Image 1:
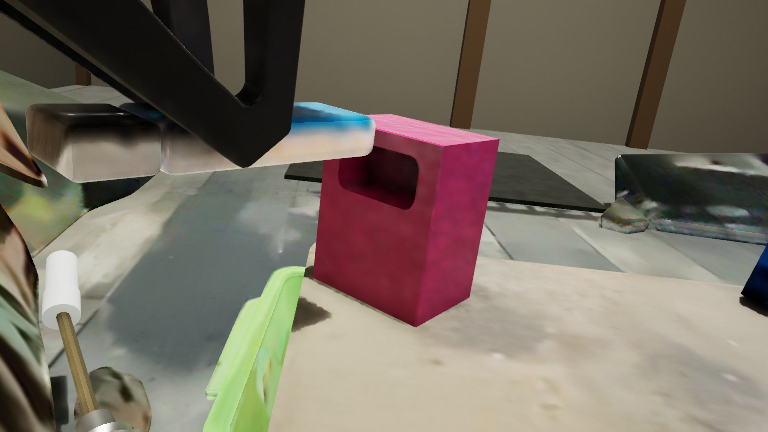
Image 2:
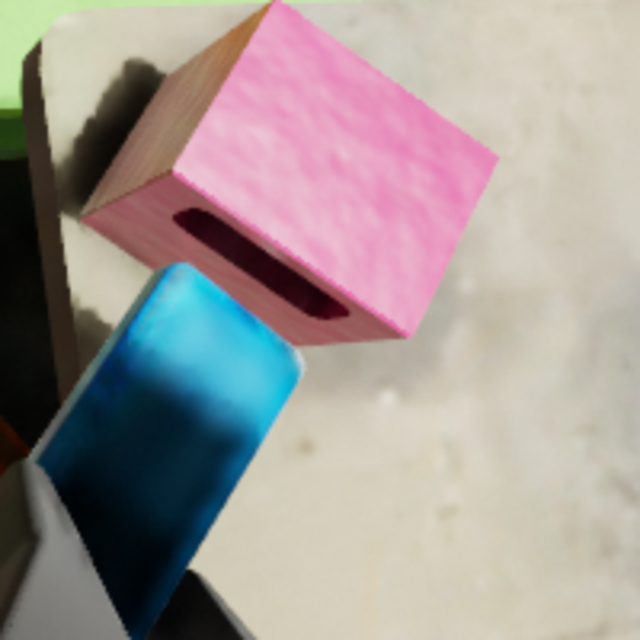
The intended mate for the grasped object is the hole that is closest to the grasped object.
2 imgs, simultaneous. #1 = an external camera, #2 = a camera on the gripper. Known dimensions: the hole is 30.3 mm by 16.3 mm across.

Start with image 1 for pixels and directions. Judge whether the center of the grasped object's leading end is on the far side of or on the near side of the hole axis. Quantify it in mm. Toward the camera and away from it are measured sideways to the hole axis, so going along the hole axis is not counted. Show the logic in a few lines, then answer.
Image 1: leading end at (346, 128), hole at (376, 173)
Image 2: leading end at (236, 308), hole at (259, 265)
Let g be the gap along the axis, d the offset away from image 1's camera, and s the offset downward in image 1
s ≈ -14.1 mm
In image 1 it looks 6.1 mm out along the axis: 0.63 g + 0.77 d + 0.05 s = 6.1
In image 2 it looks 7.0 mm out along the axis: 0.96 g + 0.01 d + 0.28 s = 7.0
Solving: g = 11.4 mm, d = -0.5 mm
Answer: near side, 0.5 mm
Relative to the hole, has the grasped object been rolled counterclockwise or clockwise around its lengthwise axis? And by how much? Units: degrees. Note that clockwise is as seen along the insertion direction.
clockwise, 1 deg
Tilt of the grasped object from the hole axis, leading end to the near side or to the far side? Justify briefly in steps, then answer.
Leading end at (346, 128)
50 mm back along its center line: (182, 135)
If it were straight, that would be at (190, 137)
The difference has a component of 8.1 px to the far side
At about 2.64 px/mm, that's 8.1 / 2.64 = 3.1 mm
Its tail end leans asin(3.1 / 50) = 4° that way, so its leading end points to the near side
Answer: near side
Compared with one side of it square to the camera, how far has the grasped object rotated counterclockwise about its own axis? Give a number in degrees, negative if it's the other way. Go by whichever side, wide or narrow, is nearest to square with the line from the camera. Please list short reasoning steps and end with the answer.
Across its leading end, its midline runs from (344, 145) to (348, 110)
Square to the camera, that would run from (347, 146) to (345, 109)
So it's rolled about 14° clockwise
Answer: -14
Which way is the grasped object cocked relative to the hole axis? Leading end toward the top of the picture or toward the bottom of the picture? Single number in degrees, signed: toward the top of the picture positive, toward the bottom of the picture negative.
-1
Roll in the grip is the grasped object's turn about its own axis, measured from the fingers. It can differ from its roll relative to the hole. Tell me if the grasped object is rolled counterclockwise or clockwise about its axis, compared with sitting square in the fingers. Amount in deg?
counterclockwise, 8 deg
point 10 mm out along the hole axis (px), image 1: (354, 177)
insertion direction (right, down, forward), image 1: [0.61, -0.16, 0.77]
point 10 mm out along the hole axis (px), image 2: (229, 320)
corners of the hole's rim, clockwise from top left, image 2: (165, 217), (198, 204), (359, 315), (315, 321)
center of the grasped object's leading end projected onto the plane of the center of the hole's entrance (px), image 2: (273, 242)
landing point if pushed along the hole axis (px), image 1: (371, 126)
